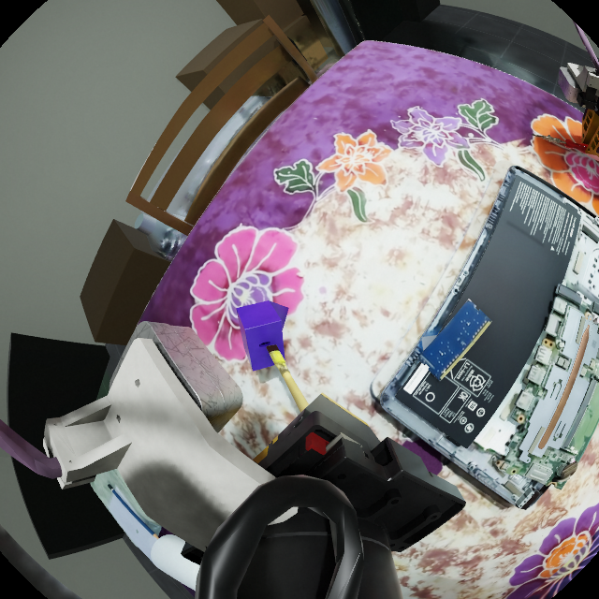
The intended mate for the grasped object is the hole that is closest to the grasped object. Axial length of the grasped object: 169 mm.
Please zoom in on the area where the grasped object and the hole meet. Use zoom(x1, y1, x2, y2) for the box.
zoom(210, 300, 310, 400)
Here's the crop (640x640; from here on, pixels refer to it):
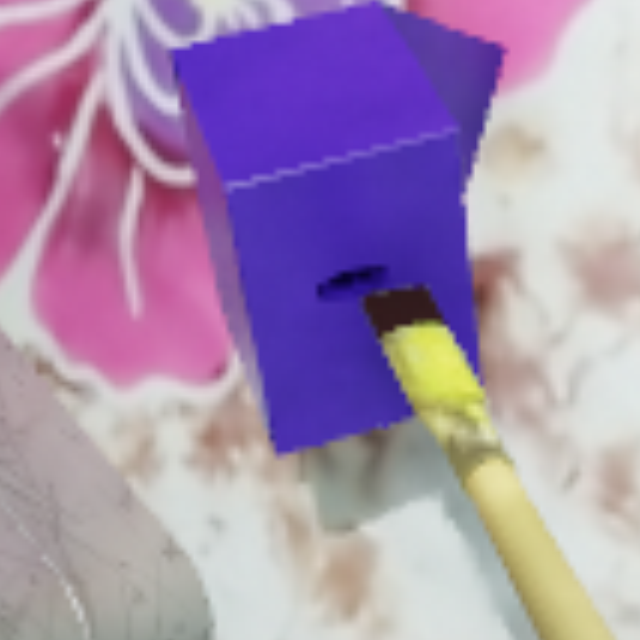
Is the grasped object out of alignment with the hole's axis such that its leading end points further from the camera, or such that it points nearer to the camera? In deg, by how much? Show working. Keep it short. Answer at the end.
Leading end at (392, 294)
50 mm back along its center line: (515, 528)
If it were straight, that would be at (518, 532)
The difference has a component of 5.1 px nearer to the camera
At about 5.43 px/mm, that's 5.1 / 5.43 = 0.9 mm
Its back end leans asin(0.9 / 50) = 1° that way, so its leading end points further from the camera
=> 1° further
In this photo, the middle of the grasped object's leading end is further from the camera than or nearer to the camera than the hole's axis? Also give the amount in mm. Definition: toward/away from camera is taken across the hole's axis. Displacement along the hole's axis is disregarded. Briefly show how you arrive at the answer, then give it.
Leading end at (392, 294), hole at (353, 284)
Gap along the axis ≈ 4.2 mm
Pushed straight in, it lands at (384, 277)
Its miss has a component of 7.9 px further from the camera
Scale that way ≈ 5.4 px/mm
Offset = 7.9 / 5.4 = 1.5 mm
=> 1.5 mm further
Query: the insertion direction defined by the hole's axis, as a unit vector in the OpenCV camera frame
[-0.38, -0.44, 0.81]
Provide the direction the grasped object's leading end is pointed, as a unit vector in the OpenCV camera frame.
[-0.37, -0.42, 0.82]
